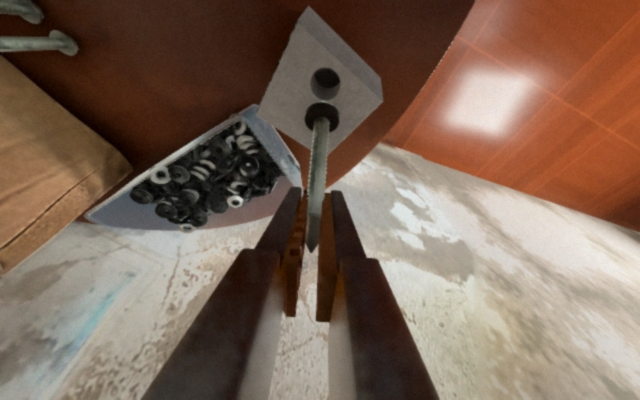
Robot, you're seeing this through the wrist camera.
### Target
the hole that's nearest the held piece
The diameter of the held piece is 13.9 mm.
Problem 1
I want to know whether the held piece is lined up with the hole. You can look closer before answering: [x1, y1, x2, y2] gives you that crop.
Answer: [230, 30, 470, 270]
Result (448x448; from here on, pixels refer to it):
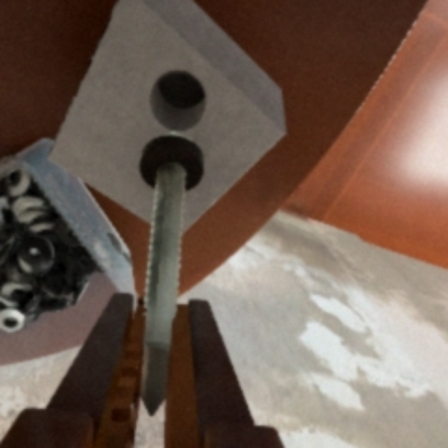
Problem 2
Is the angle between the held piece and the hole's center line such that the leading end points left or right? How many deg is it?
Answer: 7 deg left
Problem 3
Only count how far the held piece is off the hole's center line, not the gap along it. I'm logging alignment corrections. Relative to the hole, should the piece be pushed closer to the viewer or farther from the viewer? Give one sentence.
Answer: It should be pushed farther from the viewer.
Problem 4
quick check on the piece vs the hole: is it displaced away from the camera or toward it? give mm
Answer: toward the camera, 3.1 mm
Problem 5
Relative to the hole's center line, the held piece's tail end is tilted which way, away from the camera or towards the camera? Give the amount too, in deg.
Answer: 15 deg away
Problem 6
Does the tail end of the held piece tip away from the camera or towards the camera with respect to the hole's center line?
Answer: Away
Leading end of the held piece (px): (173, 147)
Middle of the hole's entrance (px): (177, 102)
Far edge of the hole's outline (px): (171, 130)
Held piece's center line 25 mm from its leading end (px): (165, 246)
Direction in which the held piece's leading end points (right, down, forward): [0.07, -0.94, 0.34]
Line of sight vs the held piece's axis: 45 deg
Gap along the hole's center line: 27.4 mm
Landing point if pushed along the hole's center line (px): (186, 92)
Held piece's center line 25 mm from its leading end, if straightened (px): (156, 221)
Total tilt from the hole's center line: 16 deg
